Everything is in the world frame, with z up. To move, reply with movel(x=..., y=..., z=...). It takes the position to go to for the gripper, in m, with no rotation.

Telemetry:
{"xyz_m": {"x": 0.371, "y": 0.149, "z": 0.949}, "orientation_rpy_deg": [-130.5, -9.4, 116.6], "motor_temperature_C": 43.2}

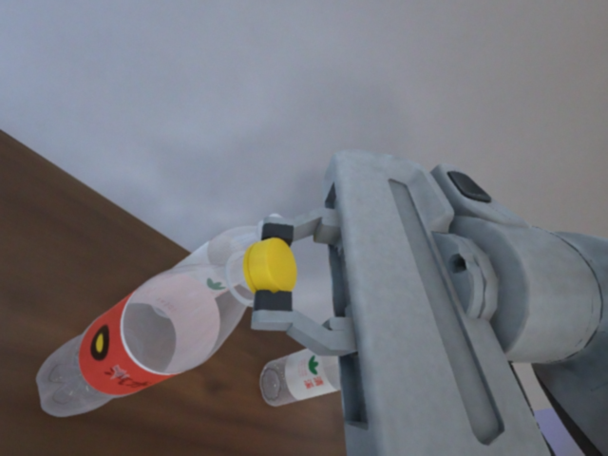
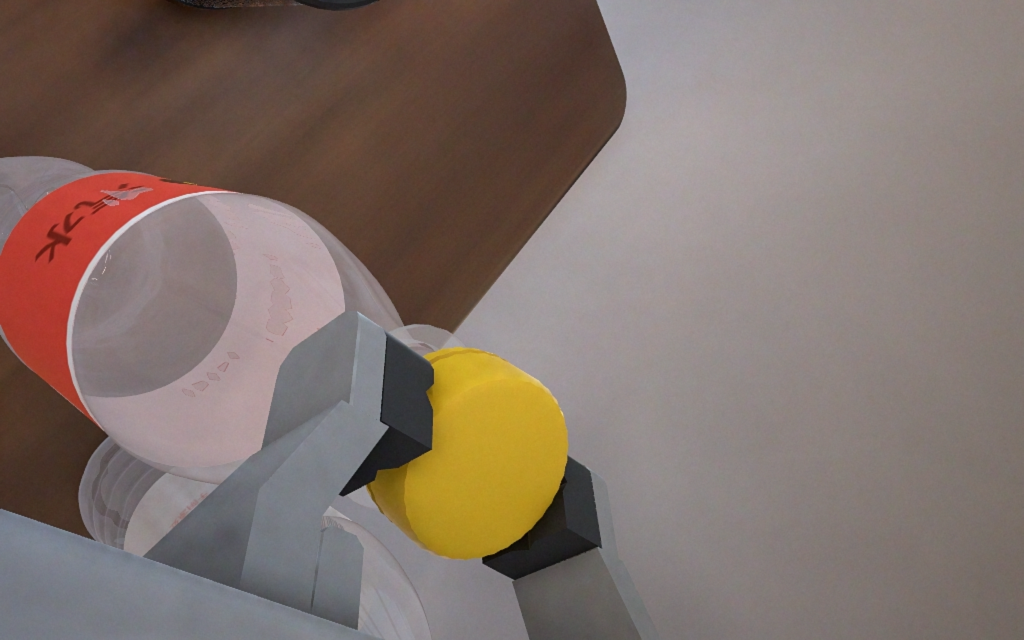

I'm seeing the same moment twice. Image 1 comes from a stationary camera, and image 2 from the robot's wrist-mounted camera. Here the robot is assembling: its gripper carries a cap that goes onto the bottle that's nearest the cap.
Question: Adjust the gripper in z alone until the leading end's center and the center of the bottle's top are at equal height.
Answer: movel(x=0.371, y=0.149, z=0.940)
